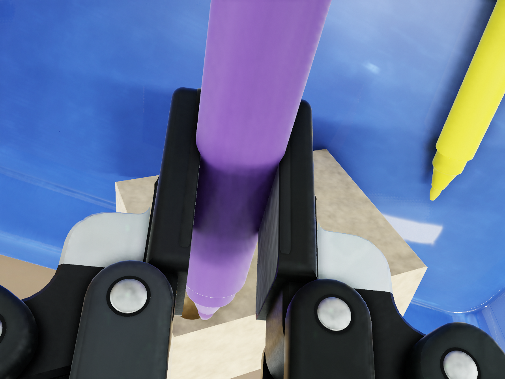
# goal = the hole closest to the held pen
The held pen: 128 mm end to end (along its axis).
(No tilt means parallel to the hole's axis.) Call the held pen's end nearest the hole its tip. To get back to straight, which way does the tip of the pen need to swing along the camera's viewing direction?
Toward the camera
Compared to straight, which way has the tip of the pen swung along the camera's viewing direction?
Away from the camera
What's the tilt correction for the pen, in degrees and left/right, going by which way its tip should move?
2° right
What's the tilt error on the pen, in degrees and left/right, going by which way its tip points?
2° left
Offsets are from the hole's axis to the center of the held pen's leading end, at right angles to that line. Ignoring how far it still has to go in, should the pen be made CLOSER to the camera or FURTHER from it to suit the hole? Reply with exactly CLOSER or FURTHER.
FURTHER
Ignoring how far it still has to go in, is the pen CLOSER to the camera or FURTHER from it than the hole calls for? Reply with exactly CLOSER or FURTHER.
CLOSER
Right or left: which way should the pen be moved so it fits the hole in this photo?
left
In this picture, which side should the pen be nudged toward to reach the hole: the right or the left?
It should be nudged toward the left.
